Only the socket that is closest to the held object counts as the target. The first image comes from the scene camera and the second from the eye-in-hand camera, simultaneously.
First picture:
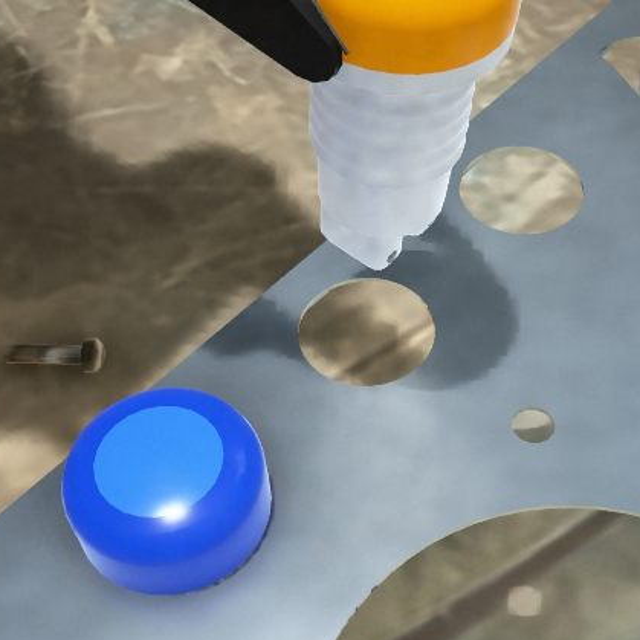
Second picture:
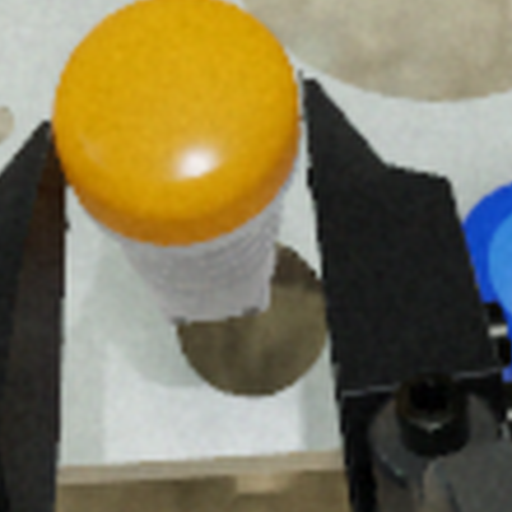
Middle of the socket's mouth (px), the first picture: [366, 330]
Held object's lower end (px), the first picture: [377, 231]
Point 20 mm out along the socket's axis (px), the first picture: [363, 243]
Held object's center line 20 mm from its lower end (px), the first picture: [387, 129]
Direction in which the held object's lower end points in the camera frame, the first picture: [-0.06, 0.56, 0.83]
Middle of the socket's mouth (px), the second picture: [252, 315]
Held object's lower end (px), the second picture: [213, 280]
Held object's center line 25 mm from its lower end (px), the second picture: [194, 192]
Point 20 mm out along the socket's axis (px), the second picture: [245, 266]
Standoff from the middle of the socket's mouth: 18.3 mm
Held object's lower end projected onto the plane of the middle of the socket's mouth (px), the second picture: [222, 324]
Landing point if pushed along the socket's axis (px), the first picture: [379, 311]
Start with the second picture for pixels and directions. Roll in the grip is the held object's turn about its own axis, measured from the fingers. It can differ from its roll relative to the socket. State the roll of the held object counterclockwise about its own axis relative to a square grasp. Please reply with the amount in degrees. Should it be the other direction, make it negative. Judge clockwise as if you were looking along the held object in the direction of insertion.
-2
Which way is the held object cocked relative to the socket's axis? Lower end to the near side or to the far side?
Near side
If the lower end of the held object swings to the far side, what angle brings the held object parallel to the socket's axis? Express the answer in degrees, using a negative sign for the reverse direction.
5
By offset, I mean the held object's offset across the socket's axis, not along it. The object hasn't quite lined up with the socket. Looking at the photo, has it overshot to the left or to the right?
It has overshot to the left.
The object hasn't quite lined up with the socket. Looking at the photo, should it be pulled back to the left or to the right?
It should be pulled back to the right.
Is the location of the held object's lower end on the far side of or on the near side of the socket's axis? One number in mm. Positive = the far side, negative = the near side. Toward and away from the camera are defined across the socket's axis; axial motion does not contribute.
-0.4
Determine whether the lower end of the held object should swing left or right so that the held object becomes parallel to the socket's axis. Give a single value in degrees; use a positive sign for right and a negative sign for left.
-1
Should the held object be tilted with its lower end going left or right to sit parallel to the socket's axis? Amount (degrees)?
1° left
